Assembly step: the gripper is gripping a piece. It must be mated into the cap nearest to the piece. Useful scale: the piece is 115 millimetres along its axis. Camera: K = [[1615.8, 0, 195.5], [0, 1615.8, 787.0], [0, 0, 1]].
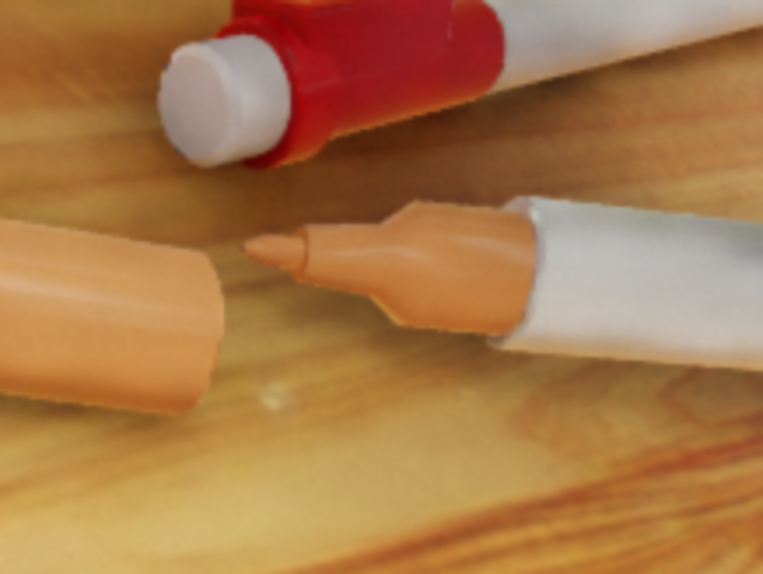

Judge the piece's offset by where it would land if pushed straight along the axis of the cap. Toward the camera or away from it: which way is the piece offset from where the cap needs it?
Away
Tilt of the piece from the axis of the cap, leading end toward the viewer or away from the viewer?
Away
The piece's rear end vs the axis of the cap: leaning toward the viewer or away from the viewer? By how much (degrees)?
Toward, 8 degrees
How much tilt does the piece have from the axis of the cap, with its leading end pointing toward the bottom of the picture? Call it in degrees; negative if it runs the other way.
4
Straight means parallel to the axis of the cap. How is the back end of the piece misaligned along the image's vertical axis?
Tilted up
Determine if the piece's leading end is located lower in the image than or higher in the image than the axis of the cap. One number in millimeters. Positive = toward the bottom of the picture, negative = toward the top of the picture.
-7.3
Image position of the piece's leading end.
(242, 248)
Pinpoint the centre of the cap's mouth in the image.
(190, 335)
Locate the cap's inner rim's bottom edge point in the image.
(180, 405)
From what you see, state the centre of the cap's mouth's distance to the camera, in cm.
13.3 cm
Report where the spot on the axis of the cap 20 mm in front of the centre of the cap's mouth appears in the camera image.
(402, 366)
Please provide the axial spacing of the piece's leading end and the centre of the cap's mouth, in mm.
5.5 mm
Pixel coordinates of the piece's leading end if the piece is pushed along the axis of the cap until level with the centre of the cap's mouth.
(182, 237)
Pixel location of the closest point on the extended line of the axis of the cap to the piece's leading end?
(251, 344)
